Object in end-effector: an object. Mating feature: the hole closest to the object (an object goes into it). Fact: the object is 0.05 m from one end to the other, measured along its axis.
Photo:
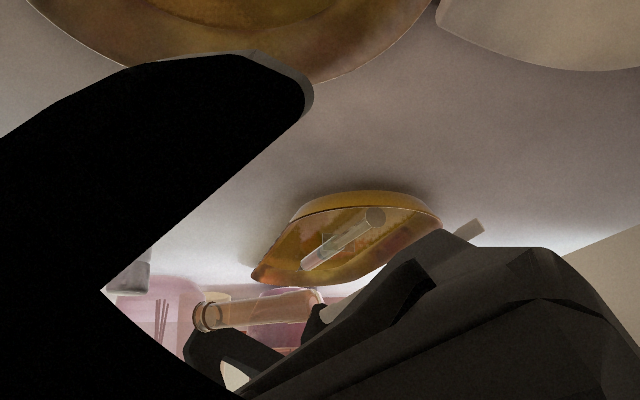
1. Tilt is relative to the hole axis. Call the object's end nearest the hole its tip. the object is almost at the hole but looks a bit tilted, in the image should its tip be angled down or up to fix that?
its tip should be angled up.
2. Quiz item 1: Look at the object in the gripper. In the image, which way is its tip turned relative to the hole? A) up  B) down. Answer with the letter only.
B
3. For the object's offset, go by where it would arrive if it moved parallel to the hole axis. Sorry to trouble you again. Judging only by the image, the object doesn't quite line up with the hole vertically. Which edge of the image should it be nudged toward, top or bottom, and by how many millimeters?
Top, 3.9 mm
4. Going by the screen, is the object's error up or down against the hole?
The error is down on the screen.
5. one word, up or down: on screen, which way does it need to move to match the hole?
up
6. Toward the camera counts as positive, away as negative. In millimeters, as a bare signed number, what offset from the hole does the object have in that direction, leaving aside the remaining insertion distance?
0.9
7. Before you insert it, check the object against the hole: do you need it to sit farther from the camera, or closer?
Farther
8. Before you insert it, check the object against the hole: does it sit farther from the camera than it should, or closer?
Closer
